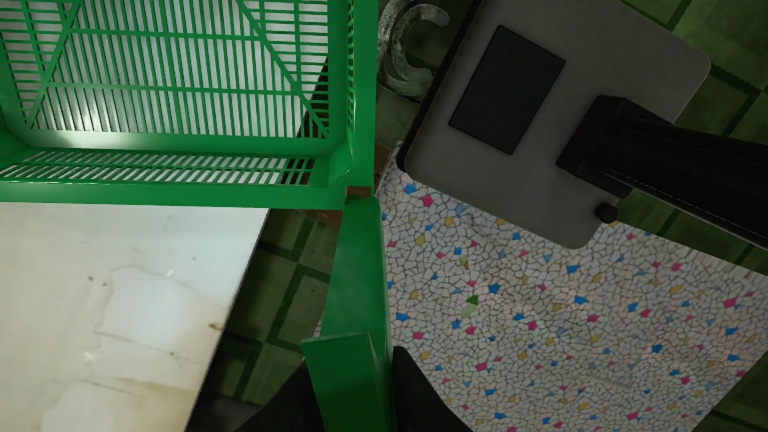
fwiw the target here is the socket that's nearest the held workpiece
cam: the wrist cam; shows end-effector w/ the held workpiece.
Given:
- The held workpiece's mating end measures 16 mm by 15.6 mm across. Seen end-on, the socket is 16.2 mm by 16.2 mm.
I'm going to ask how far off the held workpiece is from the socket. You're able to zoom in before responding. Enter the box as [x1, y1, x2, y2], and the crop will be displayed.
[310, 170, 420, 280]
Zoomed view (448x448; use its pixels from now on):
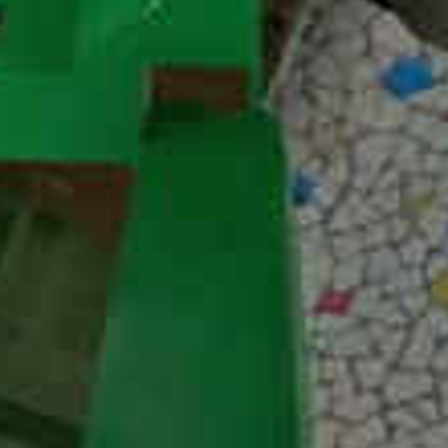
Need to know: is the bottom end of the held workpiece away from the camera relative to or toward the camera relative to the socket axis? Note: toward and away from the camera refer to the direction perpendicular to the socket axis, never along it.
away
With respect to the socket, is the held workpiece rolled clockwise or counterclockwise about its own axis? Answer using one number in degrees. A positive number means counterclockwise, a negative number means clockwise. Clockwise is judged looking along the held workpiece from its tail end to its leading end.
+10.8
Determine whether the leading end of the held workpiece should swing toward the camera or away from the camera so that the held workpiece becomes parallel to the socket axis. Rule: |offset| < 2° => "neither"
neither
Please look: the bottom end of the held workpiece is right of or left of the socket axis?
right
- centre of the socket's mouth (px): (195, 119)
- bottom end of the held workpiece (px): (223, 165)
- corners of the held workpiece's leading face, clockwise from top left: (160, 122), (268, 106), (285, 206), (180, 222)
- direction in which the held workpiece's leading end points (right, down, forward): [-0.03, -0.36, 0.93]
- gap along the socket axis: 4.8 mm
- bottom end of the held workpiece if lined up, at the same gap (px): (194, 130)
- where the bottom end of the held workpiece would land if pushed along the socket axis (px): (224, 153)
